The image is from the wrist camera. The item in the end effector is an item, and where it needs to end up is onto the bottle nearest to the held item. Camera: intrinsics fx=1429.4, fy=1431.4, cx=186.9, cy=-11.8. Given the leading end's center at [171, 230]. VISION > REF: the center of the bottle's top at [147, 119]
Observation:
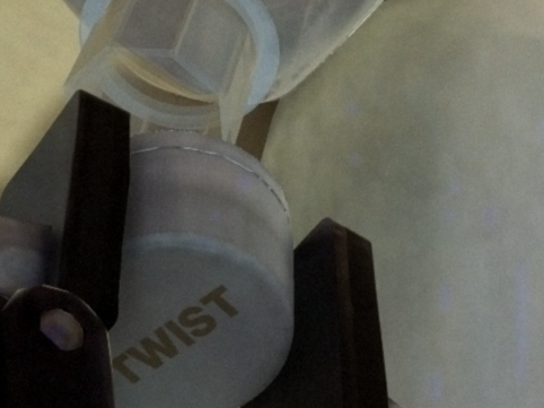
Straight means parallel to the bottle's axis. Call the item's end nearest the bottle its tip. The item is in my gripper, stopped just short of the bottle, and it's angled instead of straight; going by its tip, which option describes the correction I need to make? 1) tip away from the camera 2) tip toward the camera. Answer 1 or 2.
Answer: 2
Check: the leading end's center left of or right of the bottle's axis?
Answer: right
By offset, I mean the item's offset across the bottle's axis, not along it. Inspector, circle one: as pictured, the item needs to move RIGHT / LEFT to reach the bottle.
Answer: Left
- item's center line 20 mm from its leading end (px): [173, 330]
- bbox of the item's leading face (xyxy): [51, 130, 289, 321]
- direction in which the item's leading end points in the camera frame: [-0.02, -0.46, 0.89]
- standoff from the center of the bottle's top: 22.6 mm
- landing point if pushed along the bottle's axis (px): [204, 131]
